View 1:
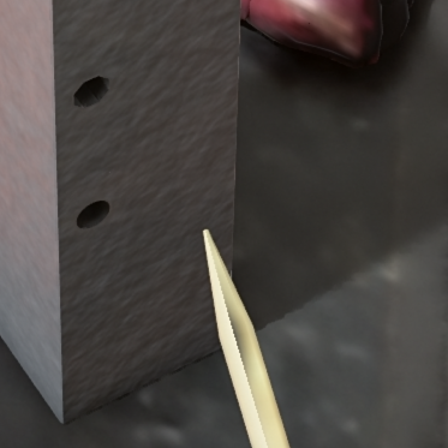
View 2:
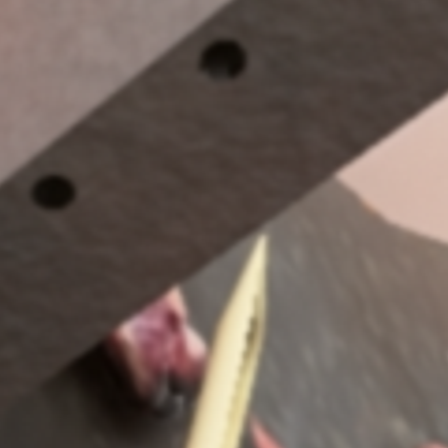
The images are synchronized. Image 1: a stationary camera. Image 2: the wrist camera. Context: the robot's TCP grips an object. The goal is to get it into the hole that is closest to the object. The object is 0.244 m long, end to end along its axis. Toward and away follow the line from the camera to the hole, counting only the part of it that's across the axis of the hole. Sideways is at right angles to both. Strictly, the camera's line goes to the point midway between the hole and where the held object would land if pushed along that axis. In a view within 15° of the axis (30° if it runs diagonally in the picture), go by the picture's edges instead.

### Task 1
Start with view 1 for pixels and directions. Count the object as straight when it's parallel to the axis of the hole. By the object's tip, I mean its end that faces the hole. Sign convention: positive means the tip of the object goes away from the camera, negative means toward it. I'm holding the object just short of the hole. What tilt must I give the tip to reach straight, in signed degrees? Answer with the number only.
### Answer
7
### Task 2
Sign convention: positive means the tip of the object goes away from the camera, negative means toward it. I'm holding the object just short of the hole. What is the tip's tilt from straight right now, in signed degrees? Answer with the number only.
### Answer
-7
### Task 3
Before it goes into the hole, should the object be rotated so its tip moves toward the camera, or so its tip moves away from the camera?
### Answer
It should be rotated so its tip moves away from the camera.
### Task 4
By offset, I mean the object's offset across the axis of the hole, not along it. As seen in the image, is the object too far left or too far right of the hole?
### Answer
Too far right
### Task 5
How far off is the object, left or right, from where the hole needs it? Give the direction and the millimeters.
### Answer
1 mm right
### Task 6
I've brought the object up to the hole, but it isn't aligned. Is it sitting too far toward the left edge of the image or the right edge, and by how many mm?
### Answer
The right edge, 1 mm
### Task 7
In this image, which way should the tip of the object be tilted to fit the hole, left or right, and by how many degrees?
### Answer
Left, 19 degrees
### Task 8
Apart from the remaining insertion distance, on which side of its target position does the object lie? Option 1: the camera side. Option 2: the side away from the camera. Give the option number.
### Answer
2
